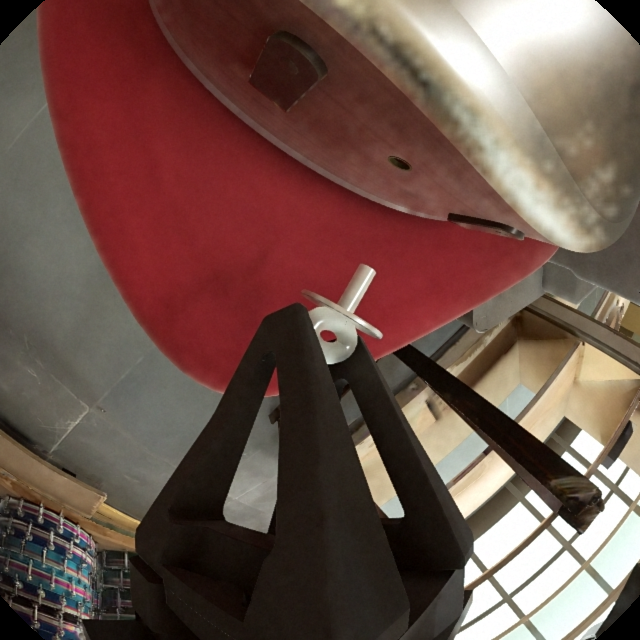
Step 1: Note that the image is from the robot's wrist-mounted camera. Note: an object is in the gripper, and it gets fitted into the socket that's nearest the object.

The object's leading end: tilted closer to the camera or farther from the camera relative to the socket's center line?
farther

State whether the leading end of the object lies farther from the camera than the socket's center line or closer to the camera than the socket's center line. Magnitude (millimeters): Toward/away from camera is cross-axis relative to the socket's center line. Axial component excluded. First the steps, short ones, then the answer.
Leading end at [367, 268], socket at [399, 164]
Gap along the axis ≈ 33.0 mm
Pushed straight in, it lands at [413, 174]
Its miss has a component of 3.3 px farther from the camera
Scale that way ≈ 1.12 px/mm
Offset = 3.3 / 1.12 = 2.9 mm
Final answer: 2.9 mm farther

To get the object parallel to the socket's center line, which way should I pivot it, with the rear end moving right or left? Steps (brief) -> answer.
Leading end at [367, 268]
20 mm back along its center line: [334, 326]
If it were straight, that would be at [338, 326]
The difference has a component of 3.7 px left
At about 3.31 px/mm, that's 3.7 / 3.31 = 1.1 mm
Its rear end leans asin(1.1 / 20) = 3° that way, so its leading end points right
Final answer: right

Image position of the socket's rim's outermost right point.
[409, 169]

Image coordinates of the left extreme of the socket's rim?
[389, 159]

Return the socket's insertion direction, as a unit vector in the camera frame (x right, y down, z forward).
[0.43, -0.87, -0.23]

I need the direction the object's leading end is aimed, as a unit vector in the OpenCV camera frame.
[0.50, -0.87, 0.01]
